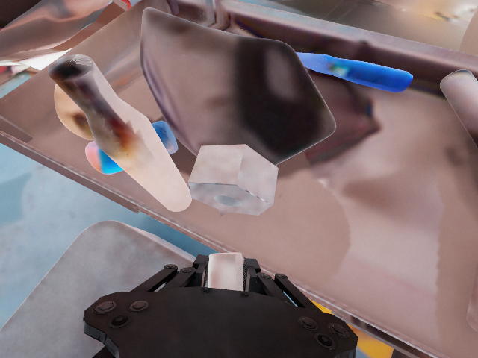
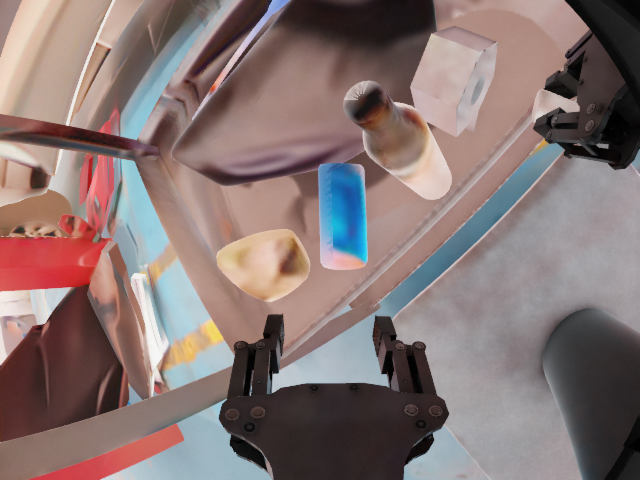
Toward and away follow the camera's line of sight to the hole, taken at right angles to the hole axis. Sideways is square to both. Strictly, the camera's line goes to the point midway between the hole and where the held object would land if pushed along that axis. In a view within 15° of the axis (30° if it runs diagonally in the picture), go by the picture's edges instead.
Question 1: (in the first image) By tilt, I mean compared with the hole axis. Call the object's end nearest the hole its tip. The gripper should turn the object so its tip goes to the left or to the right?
So the tip goes to the right.

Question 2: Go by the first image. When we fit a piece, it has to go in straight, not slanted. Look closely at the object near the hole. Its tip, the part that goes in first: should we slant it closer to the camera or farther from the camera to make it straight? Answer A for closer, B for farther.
B

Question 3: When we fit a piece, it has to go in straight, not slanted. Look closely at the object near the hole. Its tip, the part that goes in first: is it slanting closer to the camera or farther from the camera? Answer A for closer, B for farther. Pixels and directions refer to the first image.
A

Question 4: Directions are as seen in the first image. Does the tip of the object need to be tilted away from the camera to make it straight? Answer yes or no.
yes

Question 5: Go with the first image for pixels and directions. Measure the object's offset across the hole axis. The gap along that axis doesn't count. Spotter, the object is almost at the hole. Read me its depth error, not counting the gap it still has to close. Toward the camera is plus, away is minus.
+6 mm

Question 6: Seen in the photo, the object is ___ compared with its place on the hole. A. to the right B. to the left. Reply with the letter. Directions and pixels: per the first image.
A

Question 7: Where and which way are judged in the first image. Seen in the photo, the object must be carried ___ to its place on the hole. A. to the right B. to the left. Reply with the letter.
B

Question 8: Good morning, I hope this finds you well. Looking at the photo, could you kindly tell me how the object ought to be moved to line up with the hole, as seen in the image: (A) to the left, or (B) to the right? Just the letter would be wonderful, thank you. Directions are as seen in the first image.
A
